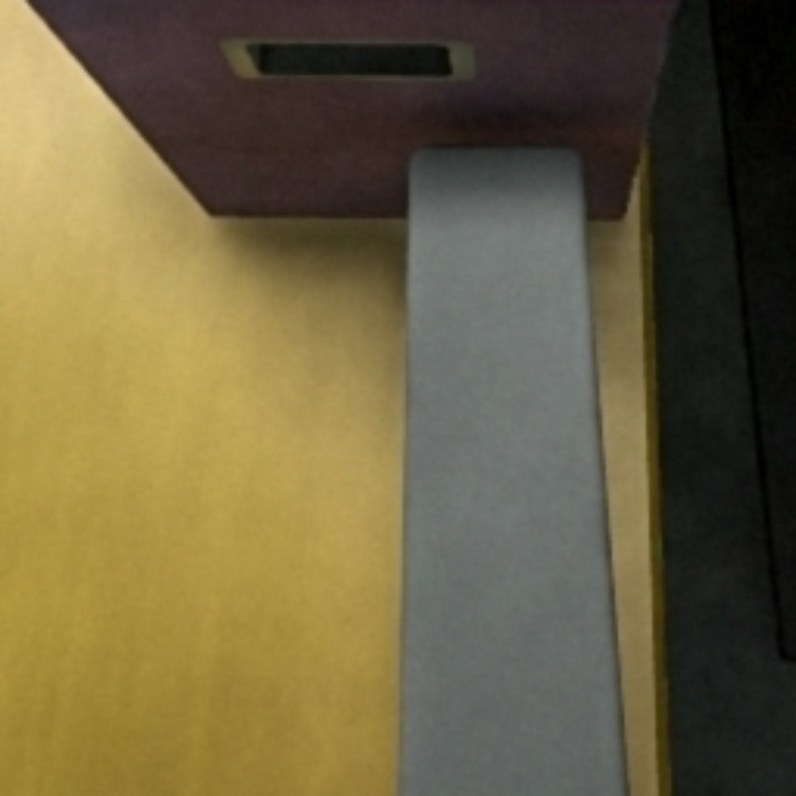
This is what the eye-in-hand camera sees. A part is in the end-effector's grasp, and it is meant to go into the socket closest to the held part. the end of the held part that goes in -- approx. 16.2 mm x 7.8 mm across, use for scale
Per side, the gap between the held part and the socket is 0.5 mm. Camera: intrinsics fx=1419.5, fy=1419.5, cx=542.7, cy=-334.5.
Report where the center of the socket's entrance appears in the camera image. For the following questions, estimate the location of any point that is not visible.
(351, 60)

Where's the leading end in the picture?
(494, 158)

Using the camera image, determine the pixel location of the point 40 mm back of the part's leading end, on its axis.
(505, 647)

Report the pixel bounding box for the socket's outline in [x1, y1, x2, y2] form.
[242, 43, 453, 77]

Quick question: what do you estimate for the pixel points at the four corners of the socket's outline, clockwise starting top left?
(242, 43), (448, 45), (453, 77), (259, 75)

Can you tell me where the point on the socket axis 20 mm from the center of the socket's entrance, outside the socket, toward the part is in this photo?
(330, 313)

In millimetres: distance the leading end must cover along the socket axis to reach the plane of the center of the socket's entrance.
3.3 mm

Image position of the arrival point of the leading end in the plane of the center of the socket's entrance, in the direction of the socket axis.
(495, 123)

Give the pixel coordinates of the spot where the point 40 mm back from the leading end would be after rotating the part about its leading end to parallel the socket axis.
(481, 667)

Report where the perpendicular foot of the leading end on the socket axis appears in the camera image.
(347, 99)

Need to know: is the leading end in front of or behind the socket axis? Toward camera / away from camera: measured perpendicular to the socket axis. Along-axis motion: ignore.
behind

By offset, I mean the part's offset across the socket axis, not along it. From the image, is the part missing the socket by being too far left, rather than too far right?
No

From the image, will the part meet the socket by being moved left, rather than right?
Yes

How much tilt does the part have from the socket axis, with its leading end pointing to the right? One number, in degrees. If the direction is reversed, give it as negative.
-2

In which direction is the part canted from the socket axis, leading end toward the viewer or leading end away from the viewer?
away

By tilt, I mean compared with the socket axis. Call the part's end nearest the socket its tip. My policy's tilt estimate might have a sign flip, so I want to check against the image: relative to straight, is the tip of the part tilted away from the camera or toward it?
The tip is tilted away from the camera.

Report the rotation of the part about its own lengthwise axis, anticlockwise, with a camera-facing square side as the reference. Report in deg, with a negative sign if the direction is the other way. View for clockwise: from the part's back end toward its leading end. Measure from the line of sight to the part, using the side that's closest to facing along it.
3
